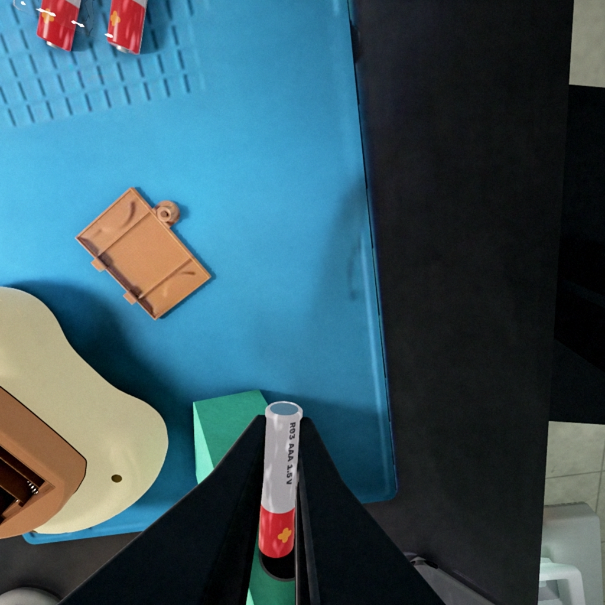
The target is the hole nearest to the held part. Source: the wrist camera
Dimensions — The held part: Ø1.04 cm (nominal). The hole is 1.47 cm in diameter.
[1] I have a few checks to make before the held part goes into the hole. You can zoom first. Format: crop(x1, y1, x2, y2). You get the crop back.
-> crop(170, 415, 360, 605)
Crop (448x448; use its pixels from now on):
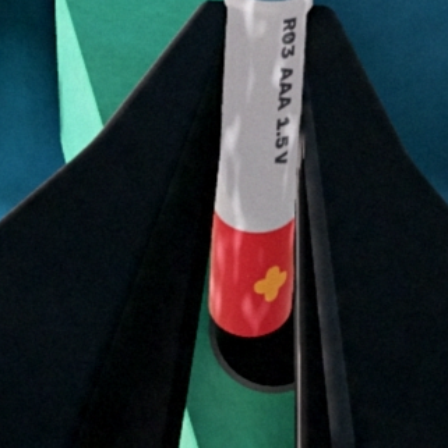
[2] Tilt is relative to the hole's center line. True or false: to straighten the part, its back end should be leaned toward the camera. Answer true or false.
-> true
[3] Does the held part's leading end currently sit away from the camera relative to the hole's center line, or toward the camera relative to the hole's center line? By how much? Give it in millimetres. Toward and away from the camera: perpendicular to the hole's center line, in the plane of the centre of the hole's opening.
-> Toward, 0.2 mm
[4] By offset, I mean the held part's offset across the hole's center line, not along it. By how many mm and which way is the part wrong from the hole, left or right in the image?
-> 3.1 mm left
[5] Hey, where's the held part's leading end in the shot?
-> [249, 313]
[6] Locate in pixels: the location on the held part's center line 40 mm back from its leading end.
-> [267, 16]
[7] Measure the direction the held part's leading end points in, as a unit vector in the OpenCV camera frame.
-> [-0.06, 0.99, 0.15]
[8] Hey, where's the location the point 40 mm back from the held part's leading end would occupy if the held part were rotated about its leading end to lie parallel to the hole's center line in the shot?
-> [266, 58]
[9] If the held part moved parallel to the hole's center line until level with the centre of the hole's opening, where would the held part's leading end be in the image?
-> [248, 324]
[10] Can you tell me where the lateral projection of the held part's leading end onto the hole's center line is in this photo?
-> [274, 313]
